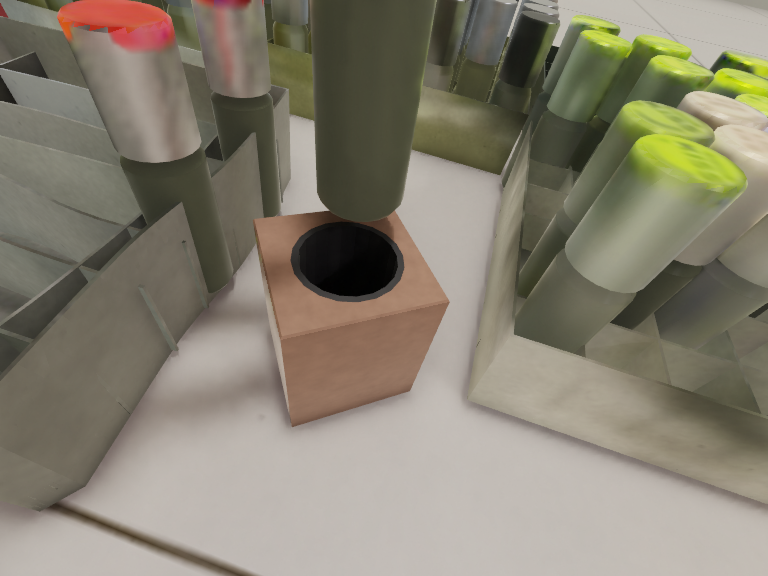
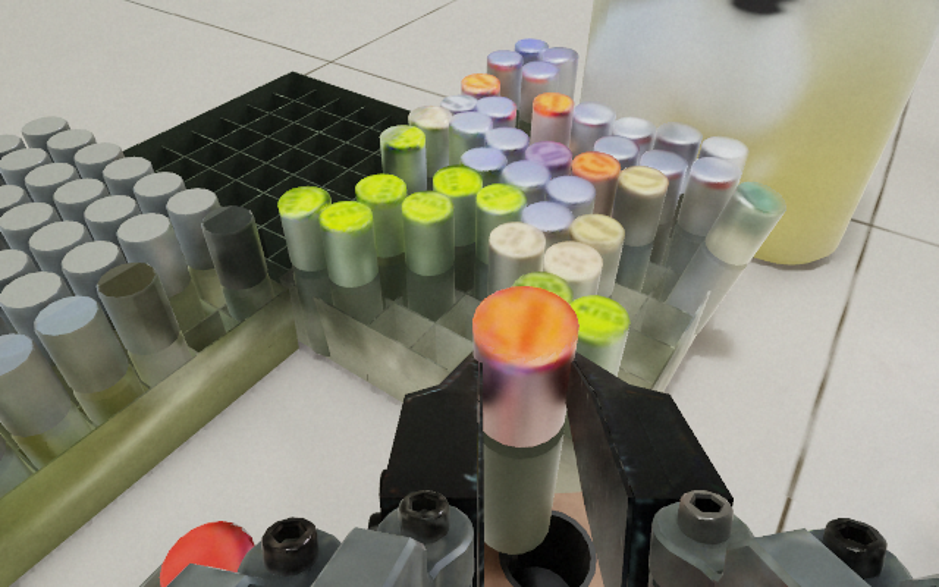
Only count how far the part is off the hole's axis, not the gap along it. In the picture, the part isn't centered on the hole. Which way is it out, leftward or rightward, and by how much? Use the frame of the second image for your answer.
Leftward, 10.6 mm
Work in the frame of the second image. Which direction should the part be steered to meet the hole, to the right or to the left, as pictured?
It should be steered to the right.
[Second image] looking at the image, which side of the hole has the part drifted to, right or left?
left
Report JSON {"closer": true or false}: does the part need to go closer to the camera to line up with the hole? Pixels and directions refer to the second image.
{"closer": true}
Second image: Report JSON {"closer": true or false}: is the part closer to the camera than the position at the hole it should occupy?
{"closer": false}
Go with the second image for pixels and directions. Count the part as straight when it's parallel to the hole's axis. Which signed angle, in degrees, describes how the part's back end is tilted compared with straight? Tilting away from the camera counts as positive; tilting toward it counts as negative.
-2°
